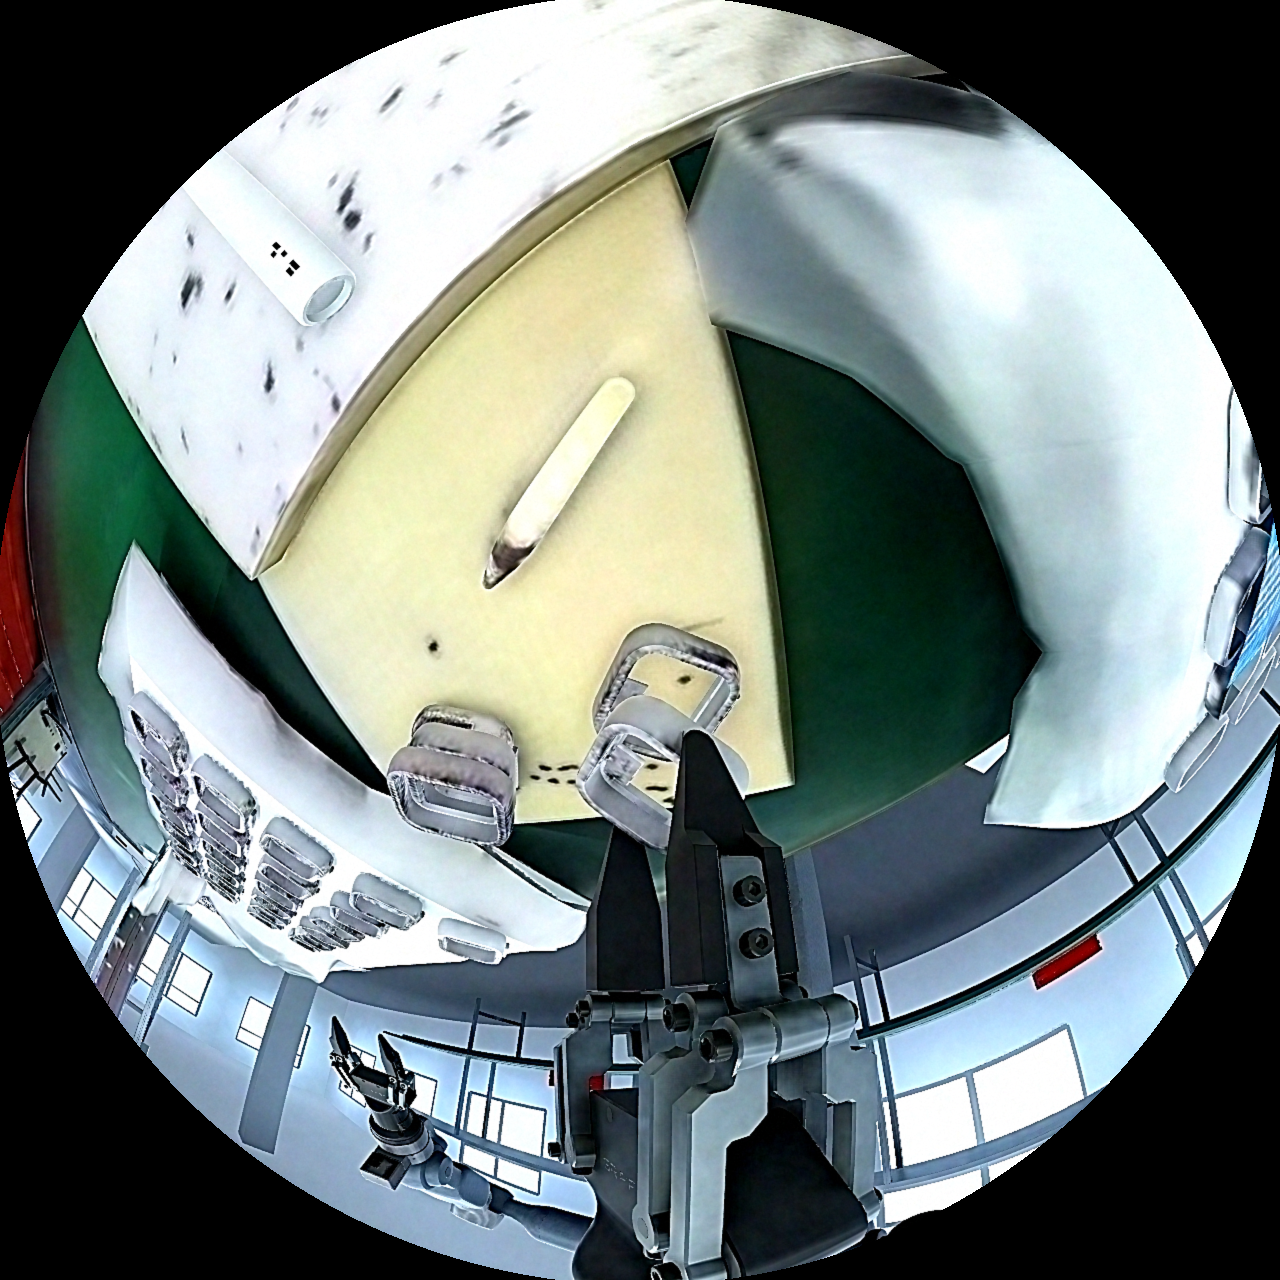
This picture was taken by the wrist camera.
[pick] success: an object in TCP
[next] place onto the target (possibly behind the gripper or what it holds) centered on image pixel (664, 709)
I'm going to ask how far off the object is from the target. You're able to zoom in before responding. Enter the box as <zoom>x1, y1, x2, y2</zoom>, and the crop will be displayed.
<zoom>540, 620, 820, 900</zoom>
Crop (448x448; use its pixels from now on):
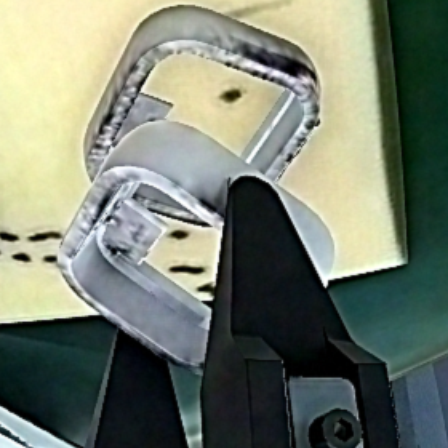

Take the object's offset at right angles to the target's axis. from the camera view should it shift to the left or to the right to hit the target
to the right

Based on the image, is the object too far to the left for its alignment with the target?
Yes

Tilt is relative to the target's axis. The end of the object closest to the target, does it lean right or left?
It leans right.

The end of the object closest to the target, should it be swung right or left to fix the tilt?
It should be swung left.

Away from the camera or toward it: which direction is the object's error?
Away from the camera.

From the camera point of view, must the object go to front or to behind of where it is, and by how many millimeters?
To front, 1.9 mm

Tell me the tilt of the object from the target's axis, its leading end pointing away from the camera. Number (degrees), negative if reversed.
3

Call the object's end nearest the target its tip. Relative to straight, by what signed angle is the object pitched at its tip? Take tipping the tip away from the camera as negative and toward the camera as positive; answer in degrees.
-3°

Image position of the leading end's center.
(197, 242)

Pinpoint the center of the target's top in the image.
(199, 143)

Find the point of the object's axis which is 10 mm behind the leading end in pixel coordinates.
(172, 278)

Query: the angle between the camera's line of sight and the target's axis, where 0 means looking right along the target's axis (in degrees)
41°

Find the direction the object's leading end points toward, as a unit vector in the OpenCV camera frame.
[0.47, -0.46, 0.75]

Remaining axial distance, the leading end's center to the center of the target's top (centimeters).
2.56 cm

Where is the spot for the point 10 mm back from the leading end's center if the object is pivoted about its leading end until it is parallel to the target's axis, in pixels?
(198, 284)

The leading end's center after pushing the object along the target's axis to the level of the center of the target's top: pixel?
(195, 150)

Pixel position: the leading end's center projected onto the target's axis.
(202, 235)
